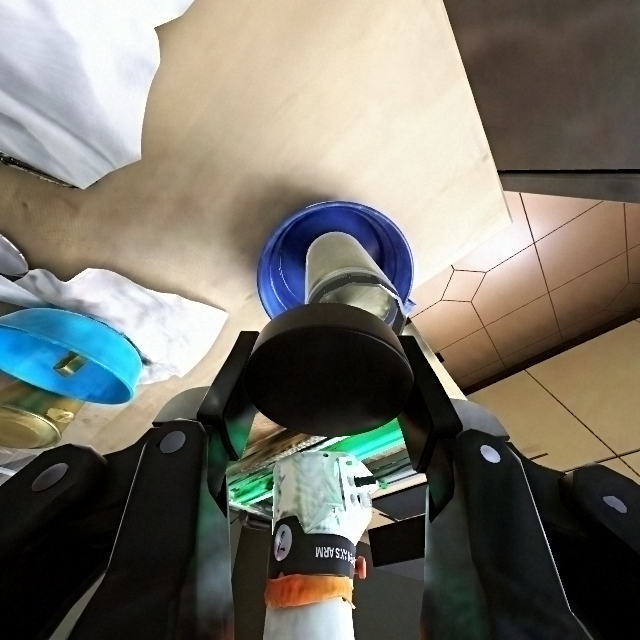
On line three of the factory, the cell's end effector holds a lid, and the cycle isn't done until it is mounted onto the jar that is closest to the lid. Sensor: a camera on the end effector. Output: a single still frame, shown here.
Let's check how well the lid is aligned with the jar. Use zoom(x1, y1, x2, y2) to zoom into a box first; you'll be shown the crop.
zoom(190, 170, 480, 460)
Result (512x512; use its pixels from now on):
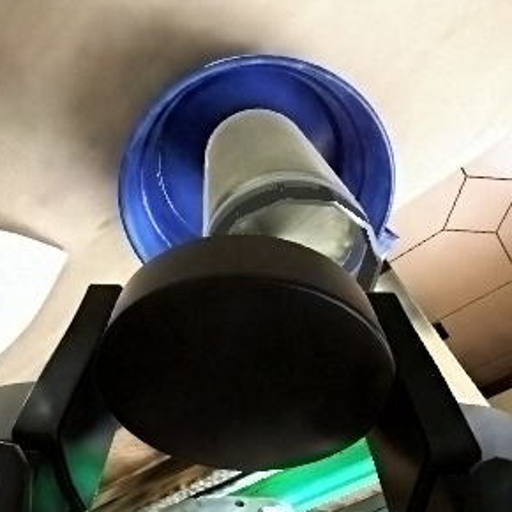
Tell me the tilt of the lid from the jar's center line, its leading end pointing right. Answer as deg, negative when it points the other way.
3
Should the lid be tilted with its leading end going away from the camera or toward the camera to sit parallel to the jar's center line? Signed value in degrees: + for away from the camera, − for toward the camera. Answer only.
-1
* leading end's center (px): [243, 342]
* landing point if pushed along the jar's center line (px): [237, 269]
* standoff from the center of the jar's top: 26.3 mm
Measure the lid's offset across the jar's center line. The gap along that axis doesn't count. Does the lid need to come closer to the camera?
No.
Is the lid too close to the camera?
Yes.
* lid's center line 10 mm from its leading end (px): [243, 381]
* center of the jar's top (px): [294, 278]
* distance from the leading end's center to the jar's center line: 15.3 mm
